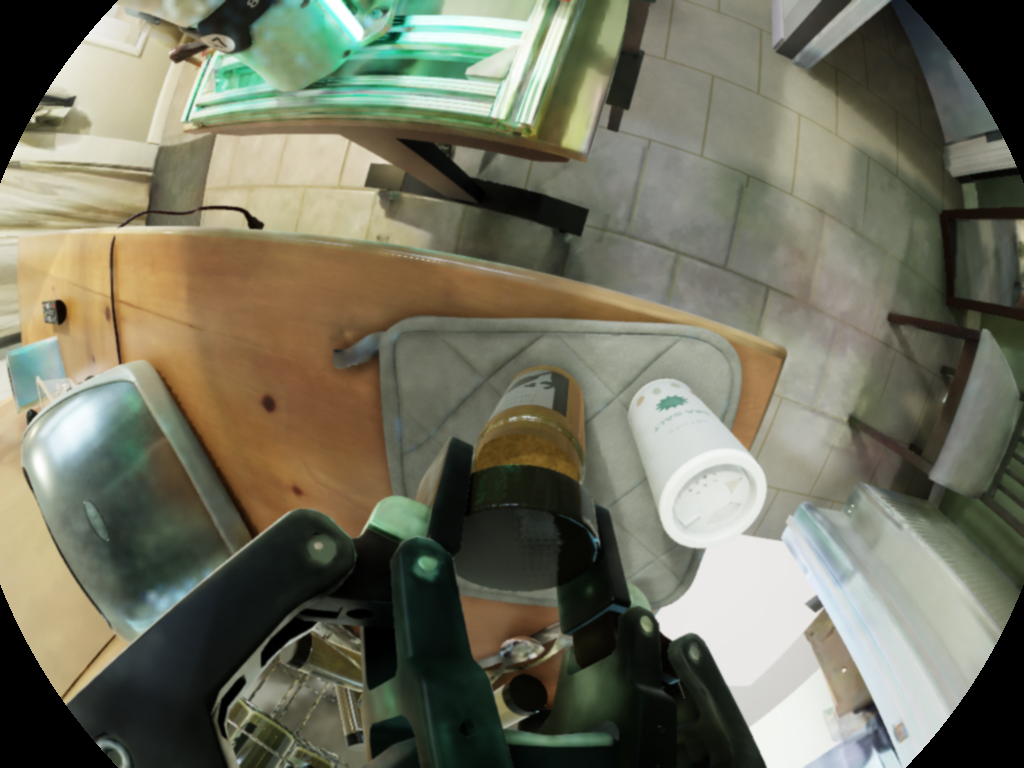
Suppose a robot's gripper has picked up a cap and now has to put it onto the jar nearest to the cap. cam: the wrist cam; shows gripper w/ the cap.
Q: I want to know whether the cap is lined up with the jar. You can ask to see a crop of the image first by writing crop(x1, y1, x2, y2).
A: crop(410, 370, 710, 670)
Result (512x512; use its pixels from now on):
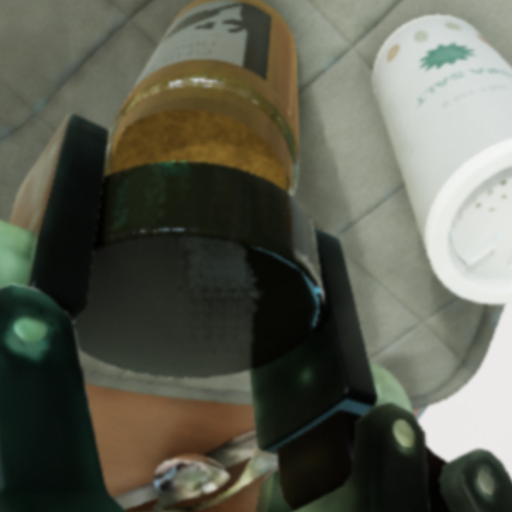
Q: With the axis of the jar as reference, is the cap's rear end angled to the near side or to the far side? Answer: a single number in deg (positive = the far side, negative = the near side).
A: 14
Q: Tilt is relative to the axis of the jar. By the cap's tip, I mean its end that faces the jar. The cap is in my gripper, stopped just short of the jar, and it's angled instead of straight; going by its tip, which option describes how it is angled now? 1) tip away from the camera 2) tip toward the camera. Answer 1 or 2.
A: 2
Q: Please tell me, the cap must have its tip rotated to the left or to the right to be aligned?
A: To the right.
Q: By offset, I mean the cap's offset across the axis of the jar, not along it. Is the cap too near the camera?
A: Yes
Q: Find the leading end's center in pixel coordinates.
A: x=185, y=251
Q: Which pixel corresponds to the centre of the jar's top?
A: x=197, y=177
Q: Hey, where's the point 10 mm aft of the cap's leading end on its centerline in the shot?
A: x=183, y=300
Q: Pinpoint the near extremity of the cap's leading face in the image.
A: x=215, y=162
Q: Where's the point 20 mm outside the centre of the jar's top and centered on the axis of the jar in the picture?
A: x=183, y=231
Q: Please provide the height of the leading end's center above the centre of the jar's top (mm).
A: 30.0
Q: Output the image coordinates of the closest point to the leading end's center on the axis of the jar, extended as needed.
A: x=174, y=263
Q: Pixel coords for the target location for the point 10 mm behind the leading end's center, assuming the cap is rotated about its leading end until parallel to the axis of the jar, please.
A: x=175, y=288
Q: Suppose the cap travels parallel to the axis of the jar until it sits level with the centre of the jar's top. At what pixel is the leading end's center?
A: x=206, y=167
